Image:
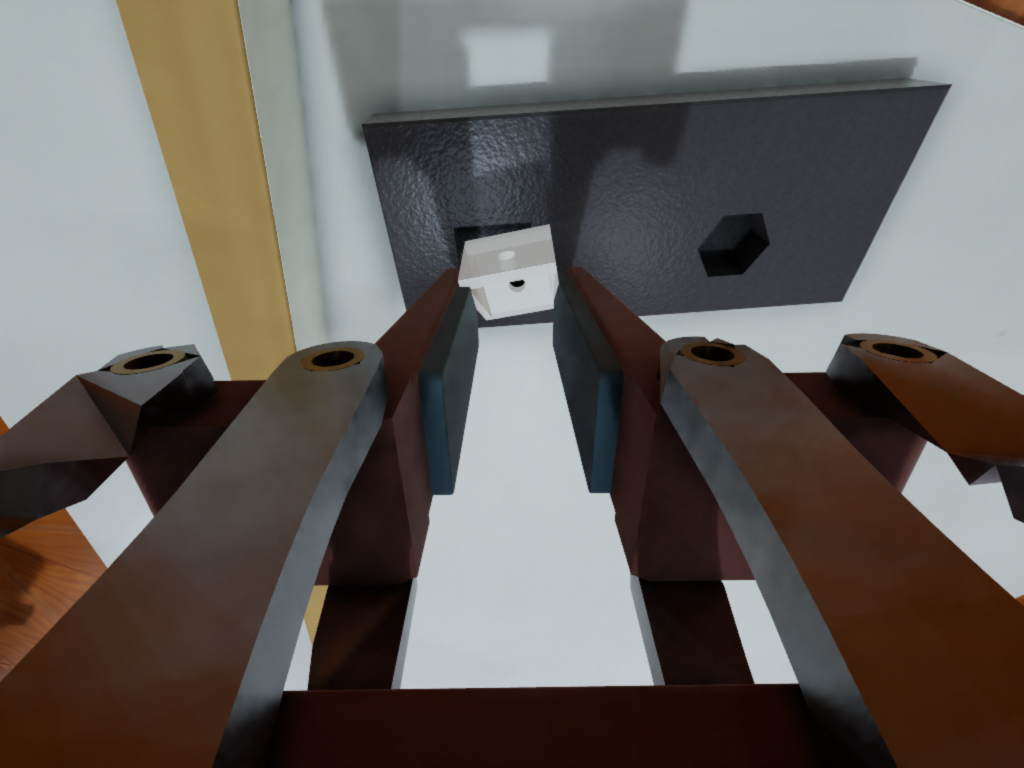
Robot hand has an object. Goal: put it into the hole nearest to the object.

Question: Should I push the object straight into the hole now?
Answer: No. Tilt the object's rear end 3.3 deg right, pivoting on its leading end. Roll it 8.9 deg clockwise, as seen from its rear end. Shift the object 5 mm left and 4 mm to the far side. Then slide it straight in.

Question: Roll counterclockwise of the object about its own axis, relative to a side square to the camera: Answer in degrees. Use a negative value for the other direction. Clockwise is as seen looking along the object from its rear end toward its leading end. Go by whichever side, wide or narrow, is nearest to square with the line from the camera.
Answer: 10.6

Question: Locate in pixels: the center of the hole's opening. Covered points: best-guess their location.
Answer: [495, 263]

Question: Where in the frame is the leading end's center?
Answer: [515, 273]

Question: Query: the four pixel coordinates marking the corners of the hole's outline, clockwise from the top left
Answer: [453, 227], [531, 222], [532, 295], [463, 300]

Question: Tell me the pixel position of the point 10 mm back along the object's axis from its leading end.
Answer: [515, 293]

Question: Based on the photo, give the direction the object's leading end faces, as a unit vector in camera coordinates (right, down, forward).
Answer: [0.00, -0.67, 0.74]

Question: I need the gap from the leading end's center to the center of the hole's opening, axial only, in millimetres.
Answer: 17 mm

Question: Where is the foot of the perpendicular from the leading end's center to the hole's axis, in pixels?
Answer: [497, 290]

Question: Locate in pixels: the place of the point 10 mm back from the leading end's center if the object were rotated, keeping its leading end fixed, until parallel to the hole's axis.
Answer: [518, 291]

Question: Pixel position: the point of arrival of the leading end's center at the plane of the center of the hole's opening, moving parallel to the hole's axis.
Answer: [512, 247]
